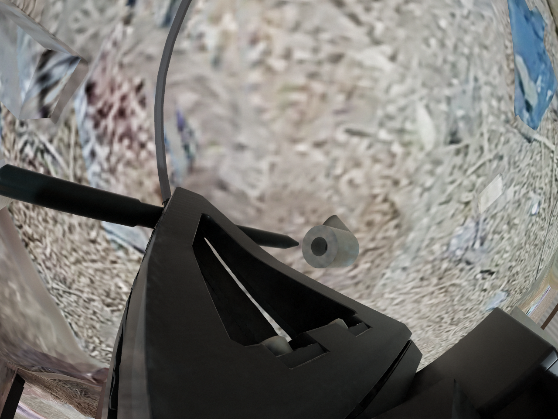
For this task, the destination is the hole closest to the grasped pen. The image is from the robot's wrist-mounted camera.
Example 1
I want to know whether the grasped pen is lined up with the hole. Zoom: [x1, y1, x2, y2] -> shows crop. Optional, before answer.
[250, 200, 350, 300]
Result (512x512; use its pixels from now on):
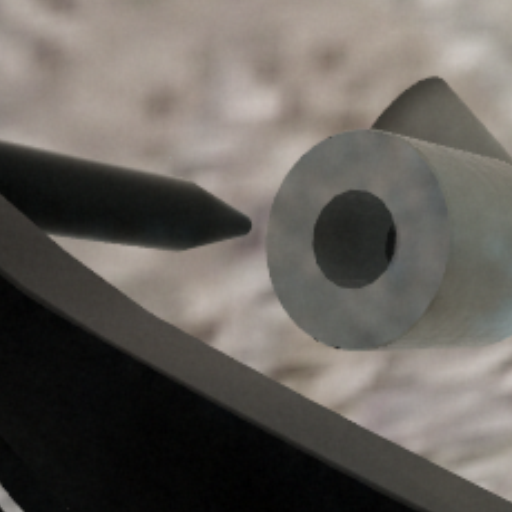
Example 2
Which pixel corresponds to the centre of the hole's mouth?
(353, 239)
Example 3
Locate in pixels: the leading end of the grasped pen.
(252, 227)
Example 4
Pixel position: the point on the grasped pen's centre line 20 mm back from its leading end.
(140, 208)
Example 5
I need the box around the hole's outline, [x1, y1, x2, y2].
[313, 189, 395, 288]
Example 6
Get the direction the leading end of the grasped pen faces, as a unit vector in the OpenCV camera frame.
[0.61, 0.20, 0.76]
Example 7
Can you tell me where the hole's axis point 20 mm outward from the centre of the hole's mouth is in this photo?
(256, 227)
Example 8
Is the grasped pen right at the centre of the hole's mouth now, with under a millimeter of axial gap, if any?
No
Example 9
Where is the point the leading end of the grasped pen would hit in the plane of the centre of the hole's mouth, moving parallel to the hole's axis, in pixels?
(353, 238)
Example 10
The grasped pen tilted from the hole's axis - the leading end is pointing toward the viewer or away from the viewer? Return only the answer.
Away
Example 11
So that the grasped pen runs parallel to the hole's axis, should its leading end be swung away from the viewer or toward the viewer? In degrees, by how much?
4° toward
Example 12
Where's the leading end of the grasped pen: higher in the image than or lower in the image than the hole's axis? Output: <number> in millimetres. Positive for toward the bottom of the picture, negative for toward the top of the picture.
-0.1
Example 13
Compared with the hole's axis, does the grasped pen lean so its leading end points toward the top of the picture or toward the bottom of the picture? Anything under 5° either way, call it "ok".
ok
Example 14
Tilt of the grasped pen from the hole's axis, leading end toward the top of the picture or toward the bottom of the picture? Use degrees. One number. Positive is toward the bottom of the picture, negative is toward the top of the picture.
1
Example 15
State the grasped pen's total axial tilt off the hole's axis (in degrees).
4
